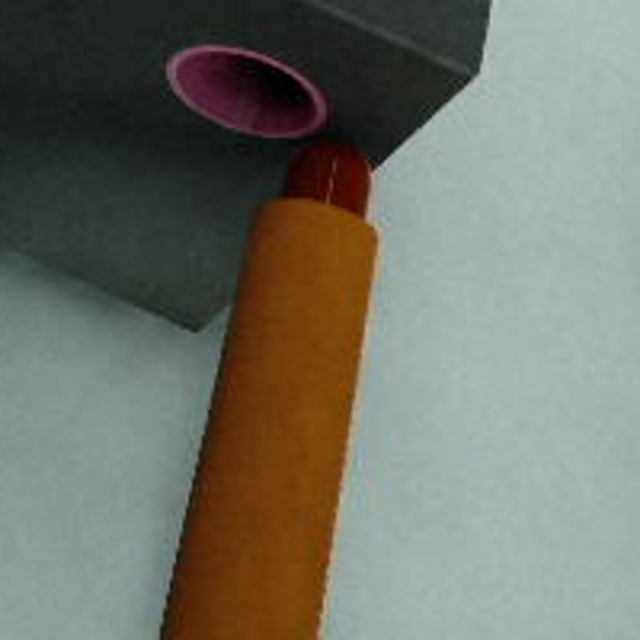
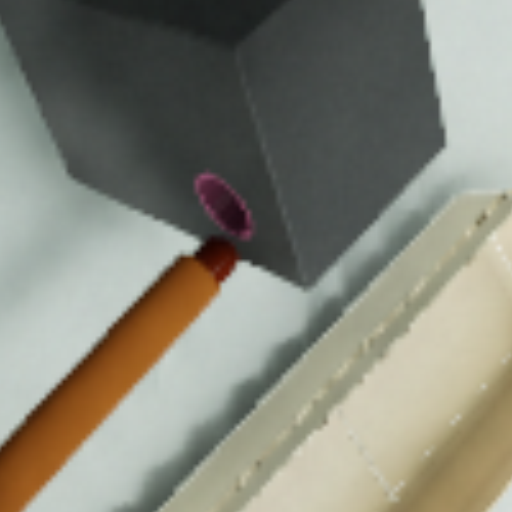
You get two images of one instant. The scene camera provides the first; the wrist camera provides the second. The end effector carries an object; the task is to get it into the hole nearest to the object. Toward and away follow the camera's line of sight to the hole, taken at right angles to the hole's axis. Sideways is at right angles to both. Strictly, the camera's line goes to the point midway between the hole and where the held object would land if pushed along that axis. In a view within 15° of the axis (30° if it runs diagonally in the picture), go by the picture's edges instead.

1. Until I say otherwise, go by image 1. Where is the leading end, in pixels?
(333, 153)
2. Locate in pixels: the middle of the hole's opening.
(245, 93)
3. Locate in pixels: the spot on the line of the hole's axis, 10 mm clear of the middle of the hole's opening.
(215, 190)
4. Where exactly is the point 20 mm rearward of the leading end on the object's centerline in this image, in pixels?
(290, 367)
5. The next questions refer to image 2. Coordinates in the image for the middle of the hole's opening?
(224, 205)
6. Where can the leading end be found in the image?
(228, 245)
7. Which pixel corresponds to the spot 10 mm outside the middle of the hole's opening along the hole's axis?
(184, 244)
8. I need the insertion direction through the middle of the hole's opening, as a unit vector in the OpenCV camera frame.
[0.68, -0.62, 0.39]
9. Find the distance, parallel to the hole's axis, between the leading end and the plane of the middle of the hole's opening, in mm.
1.1 mm
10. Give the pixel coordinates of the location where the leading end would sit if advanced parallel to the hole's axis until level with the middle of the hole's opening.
(232, 241)
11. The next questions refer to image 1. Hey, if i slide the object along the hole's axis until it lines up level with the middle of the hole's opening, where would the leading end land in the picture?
(335, 143)
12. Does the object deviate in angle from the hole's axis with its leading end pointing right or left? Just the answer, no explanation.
left
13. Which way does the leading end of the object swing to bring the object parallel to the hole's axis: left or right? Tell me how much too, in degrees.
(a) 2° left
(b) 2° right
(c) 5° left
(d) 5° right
b
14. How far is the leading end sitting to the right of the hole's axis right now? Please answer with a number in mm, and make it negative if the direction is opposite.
8.3
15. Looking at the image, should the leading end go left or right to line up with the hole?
left
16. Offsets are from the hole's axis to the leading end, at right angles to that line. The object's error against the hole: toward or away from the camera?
Away
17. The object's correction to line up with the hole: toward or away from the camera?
Toward
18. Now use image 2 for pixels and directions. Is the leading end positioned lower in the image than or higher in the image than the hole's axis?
lower
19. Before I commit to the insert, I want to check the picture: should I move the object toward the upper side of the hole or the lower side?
Move it toward the upper side in the picture.
